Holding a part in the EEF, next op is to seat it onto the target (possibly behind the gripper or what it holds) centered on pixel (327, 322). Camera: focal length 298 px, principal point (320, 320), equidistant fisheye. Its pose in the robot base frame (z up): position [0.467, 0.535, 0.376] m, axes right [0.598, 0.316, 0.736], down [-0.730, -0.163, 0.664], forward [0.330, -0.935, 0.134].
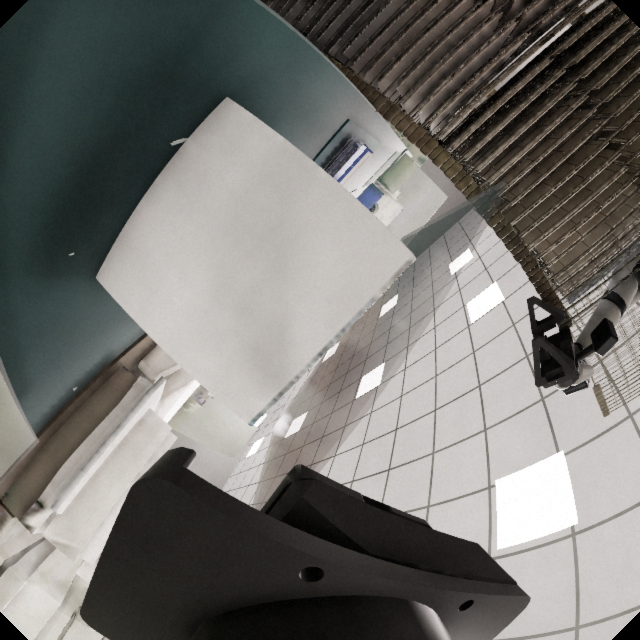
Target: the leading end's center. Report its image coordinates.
(346, 354)
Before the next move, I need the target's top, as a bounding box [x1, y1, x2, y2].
[249, 255, 418, 429]
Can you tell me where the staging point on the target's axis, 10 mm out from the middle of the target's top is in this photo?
(337, 331)
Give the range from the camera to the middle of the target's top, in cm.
21.0 cm
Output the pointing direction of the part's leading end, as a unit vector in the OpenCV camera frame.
[-0.83, -0.55, -0.07]
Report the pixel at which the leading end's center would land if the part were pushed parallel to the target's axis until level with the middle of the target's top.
(320, 332)
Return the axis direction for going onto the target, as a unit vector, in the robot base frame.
[0.00, 0.00, -1.00]
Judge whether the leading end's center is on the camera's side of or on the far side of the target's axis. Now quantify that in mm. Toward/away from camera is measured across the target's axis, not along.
Can't tell exactly from this view: somewhere between 20.0 mm to the camera's side and 1.0 mm to the camera's side. A closer look or another angle would help.
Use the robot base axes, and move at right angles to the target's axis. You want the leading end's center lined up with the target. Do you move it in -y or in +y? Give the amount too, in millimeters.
-y, 5.9 mm
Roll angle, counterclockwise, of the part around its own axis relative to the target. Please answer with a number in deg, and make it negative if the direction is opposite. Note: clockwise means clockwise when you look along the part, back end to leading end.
-7
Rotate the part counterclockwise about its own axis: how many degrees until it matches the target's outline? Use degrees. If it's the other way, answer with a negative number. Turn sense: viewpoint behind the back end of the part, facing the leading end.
7
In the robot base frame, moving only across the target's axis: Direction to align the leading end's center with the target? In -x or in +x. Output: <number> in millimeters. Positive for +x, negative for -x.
10.4
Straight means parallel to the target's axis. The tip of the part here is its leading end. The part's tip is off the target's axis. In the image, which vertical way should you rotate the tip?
Up
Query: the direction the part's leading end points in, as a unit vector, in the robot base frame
[-0.12, -0.11, -0.99]
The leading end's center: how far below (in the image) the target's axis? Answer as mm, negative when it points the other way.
7.9
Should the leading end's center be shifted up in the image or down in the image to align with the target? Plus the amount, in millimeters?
Up, 7.9 mm
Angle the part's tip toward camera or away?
toward
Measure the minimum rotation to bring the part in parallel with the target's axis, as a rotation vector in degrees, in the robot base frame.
[6, -7, 0]
